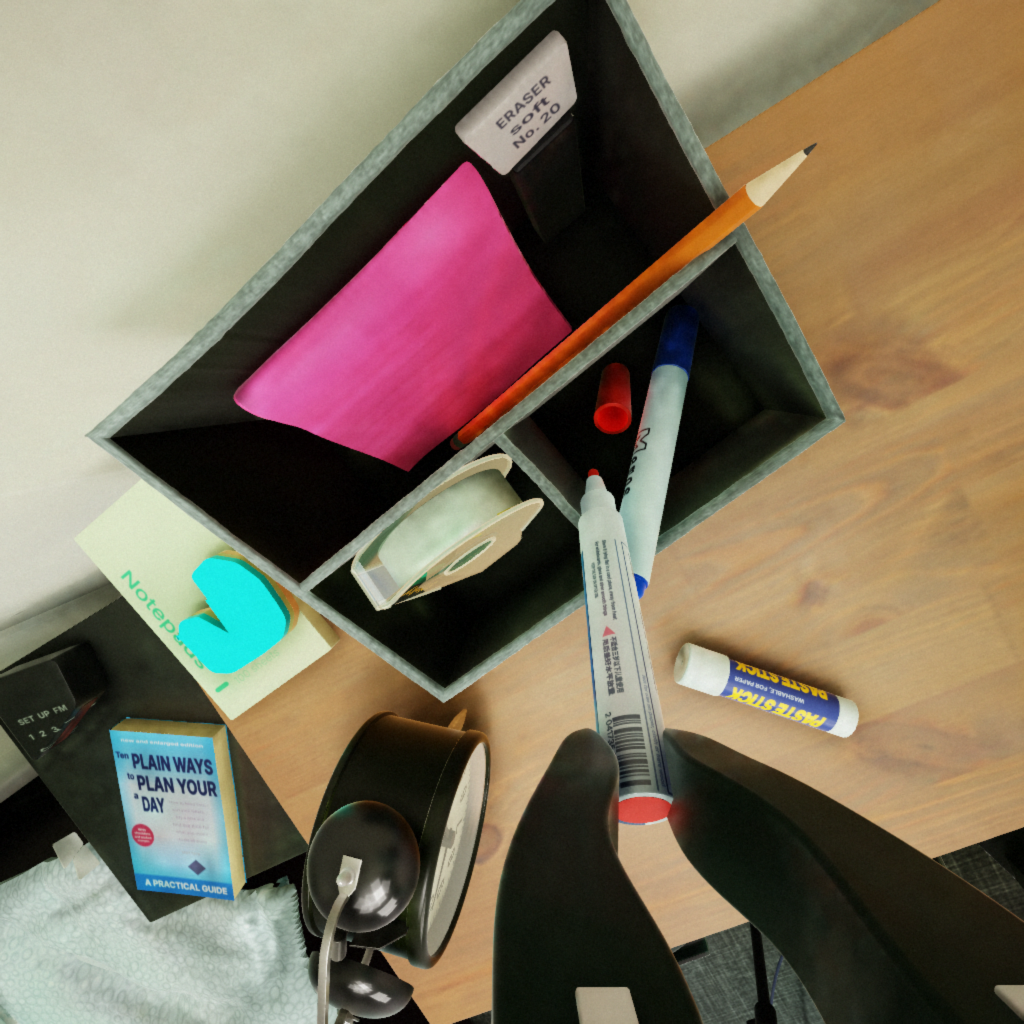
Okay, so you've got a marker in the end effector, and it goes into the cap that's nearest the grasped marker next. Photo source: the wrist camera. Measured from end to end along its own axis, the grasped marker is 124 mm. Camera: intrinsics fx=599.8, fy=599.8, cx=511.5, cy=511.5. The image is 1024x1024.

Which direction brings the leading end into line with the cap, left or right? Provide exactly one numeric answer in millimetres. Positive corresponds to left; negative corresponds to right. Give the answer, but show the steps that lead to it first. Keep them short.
Leading end at [593, 471], cap at [612, 419]
Gap along the axis ≈ 29.4 mm
Pushed straight in, it lands at [597, 427]
Its miss has a component of 14.5 px left
Scale that way ≈ 2.47 px/mm
Offset = 14.5 / 2.47 = 5.9 mm
So: -5.9
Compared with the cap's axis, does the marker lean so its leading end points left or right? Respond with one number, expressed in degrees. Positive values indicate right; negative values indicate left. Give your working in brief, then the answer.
Leading end at [593, 471]
50 mm back along its center line: [606, 567]
If it were straight, that would be at [583, 570]
The difference has a component of 23.3 px right
At about 3.21 px/mm, that's 23.3 / 3.21 = 7.3 mm
Its back end leans asin(7.3 / 50) = 8° that way, so its leading end points left
So: -8
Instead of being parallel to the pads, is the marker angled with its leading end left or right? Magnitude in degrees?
right, 1°
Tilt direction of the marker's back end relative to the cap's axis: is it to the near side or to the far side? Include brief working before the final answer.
Leading end at [593, 471]
50 mm back along its center line: [606, 567]
If it were straight, that would be at [583, 570]
The difference has a component of 3.8 px to the near side
At about 2.14 px/mm, that's 3.8 / 2.14 = 1.8 mm
Its back end leans asin(1.8 / 50) = 2° that way, so its leading end points to the far side
So: near side
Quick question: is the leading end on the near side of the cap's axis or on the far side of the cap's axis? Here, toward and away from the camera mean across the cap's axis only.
far side
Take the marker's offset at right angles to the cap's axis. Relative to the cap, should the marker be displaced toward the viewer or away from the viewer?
Toward the viewer
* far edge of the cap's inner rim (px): [611, 431]
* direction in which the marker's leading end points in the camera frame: [0.02, -0.65, 0.76]
